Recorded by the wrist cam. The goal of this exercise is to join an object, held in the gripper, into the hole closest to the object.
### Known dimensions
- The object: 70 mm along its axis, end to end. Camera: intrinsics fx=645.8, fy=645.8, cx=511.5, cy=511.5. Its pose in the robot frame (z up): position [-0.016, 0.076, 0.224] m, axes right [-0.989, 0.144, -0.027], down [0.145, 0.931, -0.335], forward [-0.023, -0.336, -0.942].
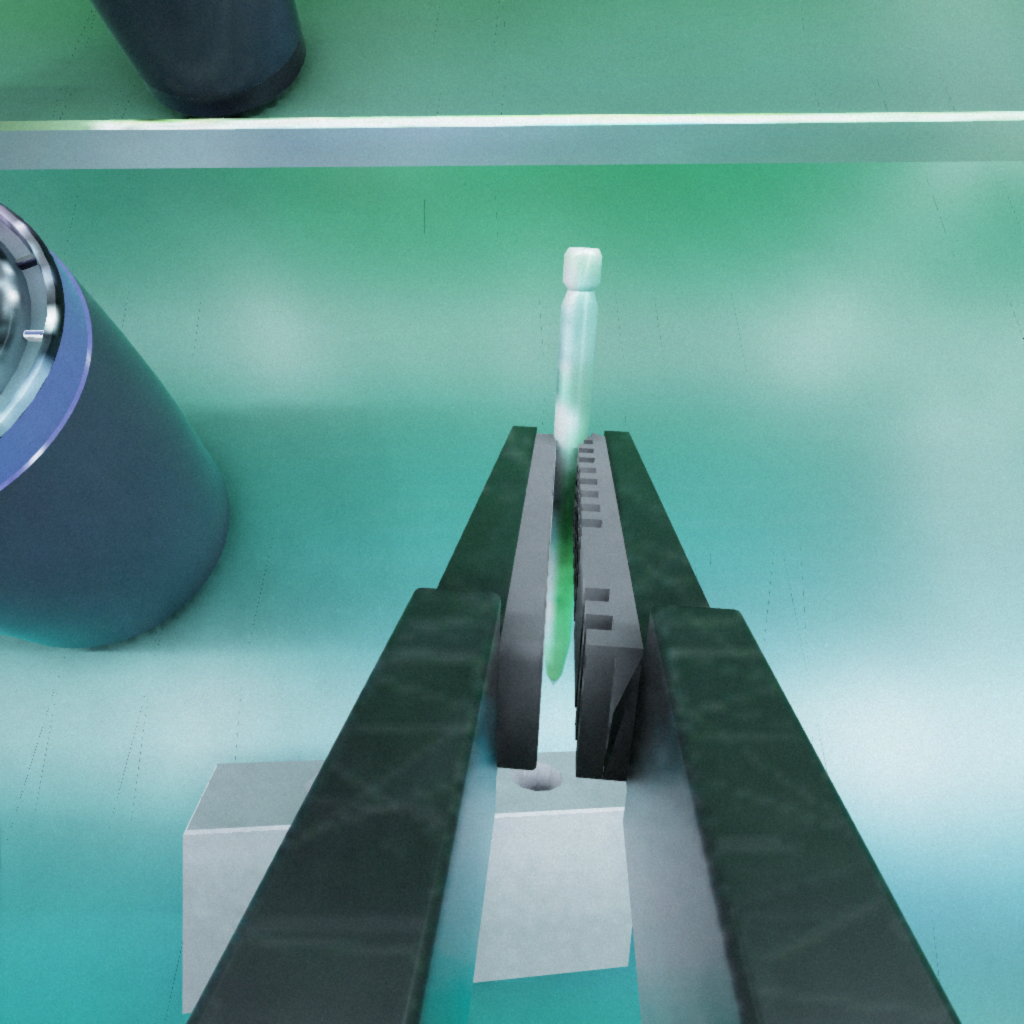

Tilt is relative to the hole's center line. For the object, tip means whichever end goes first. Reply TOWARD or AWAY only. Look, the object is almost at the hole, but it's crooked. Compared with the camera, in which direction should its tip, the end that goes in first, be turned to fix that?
TOWARD

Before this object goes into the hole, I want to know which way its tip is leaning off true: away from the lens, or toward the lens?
Away from the lens

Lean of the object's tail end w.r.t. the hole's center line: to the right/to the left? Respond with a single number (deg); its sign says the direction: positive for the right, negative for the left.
-1

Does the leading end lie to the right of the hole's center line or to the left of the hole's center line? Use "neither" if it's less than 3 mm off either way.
neither

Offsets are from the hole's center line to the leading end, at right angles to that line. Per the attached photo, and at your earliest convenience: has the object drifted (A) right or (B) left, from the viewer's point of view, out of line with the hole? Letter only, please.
A

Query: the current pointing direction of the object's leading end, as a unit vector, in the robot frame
[0.15, 0.69, -0.71]

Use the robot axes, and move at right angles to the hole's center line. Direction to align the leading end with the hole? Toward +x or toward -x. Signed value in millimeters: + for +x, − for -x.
1.6
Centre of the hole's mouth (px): (536, 775)
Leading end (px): (553, 686)
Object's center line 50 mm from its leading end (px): (572, 402)
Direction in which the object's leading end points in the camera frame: [-0.03, 0.90, 0.43]
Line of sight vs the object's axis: 50 degrees
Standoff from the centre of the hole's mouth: 16.9 mm
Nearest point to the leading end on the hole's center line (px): (543, 684)
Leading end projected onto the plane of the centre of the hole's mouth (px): (545, 777)
